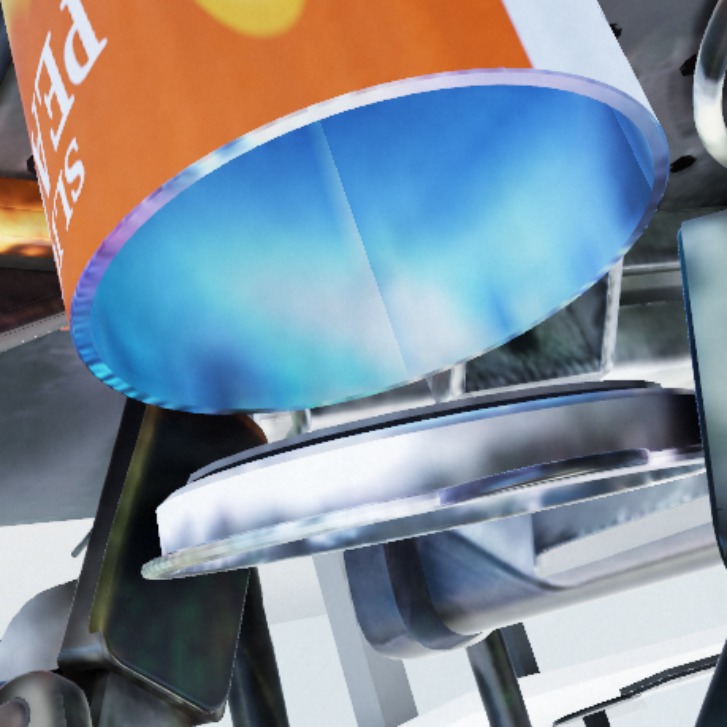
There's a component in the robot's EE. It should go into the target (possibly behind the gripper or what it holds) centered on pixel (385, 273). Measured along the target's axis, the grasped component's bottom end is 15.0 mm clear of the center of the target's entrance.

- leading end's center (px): (428, 439)
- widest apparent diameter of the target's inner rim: 592 px
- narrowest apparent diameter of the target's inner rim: 276 px
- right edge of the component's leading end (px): (660, 392)
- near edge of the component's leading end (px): (408, 408)
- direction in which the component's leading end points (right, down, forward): [-0.20, -0.96, 0.22]
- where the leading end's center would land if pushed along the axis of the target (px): (389, 322)
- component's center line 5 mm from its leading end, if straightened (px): (442, 480)

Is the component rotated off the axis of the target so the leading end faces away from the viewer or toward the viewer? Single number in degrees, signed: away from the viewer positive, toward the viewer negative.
-11.5

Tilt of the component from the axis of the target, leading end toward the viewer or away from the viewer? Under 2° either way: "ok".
toward

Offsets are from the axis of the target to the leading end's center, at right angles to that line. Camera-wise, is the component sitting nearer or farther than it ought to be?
farther

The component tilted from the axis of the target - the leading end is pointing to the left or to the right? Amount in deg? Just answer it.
7.4° right

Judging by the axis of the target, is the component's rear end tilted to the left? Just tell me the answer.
yes
